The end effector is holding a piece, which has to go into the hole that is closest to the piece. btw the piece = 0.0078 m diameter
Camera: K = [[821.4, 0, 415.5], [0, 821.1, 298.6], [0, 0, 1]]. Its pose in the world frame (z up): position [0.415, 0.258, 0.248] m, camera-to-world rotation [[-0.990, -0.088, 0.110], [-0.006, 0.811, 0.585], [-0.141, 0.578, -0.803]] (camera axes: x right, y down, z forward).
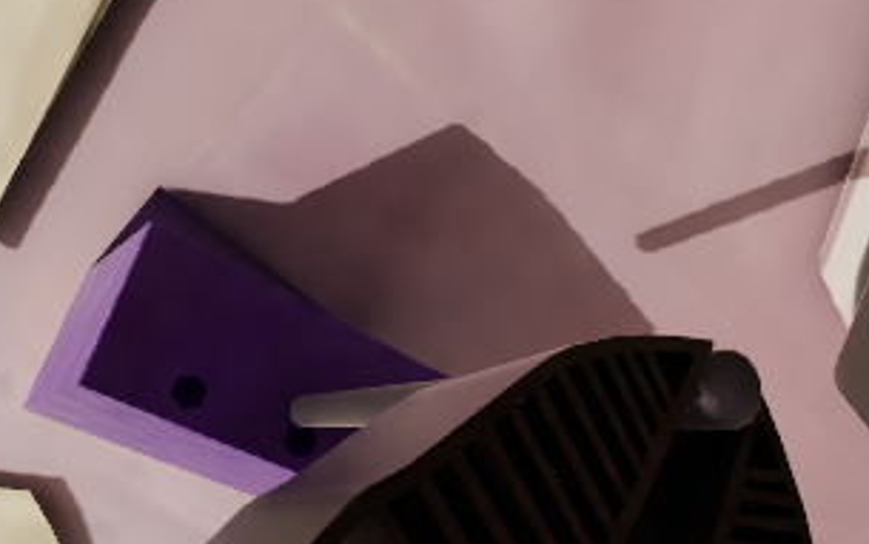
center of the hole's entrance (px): (300, 439)
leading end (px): (304, 411)
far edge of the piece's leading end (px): (319, 409)
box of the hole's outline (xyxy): [284, 421, 316, 457]
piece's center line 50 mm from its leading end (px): (380, 407)
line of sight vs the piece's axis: 17°
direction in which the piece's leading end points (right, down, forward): [-0.42, 0.14, 0.90]
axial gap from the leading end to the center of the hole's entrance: 12.8 mm
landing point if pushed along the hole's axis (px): (280, 415)
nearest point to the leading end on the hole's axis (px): (325, 436)
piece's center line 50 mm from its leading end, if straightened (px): (424, 388)
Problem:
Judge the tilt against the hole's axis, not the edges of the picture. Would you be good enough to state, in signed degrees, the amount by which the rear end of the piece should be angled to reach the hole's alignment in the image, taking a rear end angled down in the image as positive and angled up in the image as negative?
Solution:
-3°
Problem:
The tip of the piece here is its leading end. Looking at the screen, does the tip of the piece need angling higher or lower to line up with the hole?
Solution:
Lower
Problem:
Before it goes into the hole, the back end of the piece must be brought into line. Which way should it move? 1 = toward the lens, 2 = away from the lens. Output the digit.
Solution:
2
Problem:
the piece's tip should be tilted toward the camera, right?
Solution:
yes
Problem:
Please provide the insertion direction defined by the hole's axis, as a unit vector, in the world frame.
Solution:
[0.66, 0.62, -0.43]
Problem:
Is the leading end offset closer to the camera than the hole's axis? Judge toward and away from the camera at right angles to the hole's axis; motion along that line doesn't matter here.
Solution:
yes
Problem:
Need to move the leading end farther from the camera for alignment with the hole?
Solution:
yes
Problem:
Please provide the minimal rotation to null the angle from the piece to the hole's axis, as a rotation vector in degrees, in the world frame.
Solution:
[5, -10, -6]
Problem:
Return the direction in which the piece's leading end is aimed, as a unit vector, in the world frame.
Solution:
[0.50, 0.64, -0.58]
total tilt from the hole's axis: 13°
